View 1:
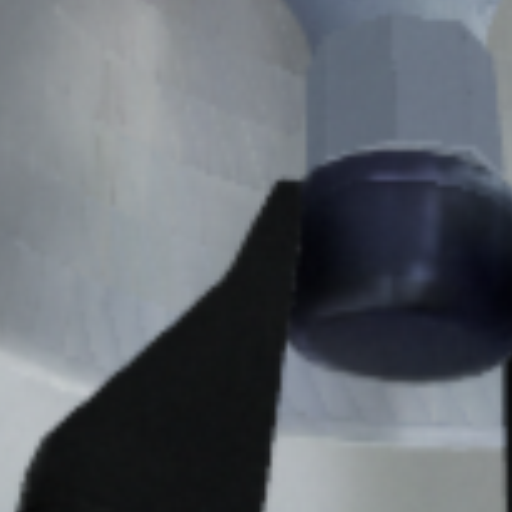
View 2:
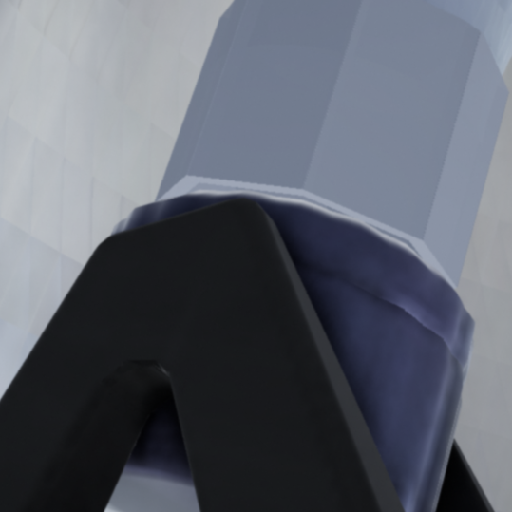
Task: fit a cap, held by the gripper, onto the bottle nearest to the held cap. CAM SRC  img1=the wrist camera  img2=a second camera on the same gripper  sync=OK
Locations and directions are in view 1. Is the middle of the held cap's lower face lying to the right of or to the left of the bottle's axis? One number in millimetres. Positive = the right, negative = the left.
0.2
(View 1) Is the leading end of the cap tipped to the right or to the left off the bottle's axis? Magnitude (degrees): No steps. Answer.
Right, 6 deg
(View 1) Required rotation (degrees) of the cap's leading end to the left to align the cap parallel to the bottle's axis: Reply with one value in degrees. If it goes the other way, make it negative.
6
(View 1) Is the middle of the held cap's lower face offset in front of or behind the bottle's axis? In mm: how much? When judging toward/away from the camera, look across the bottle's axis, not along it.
Behind, 0.1 mm
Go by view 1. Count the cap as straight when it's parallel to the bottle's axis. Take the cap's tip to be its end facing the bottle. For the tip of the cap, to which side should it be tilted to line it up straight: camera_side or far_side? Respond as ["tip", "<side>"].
["tip", "camera_side"]
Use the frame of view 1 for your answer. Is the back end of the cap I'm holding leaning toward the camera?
Yes.
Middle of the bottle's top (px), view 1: (405, 181)
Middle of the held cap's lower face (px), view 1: (408, 200)
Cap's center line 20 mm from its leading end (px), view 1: (400, 322)
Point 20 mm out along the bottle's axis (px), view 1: (413, 307)
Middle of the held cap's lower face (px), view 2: (295, 277)
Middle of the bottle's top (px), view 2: (304, 245)
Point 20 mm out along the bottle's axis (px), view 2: (240, 450)
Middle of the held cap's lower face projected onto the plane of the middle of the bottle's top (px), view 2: (305, 246)
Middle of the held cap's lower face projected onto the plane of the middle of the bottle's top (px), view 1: (407, 181)
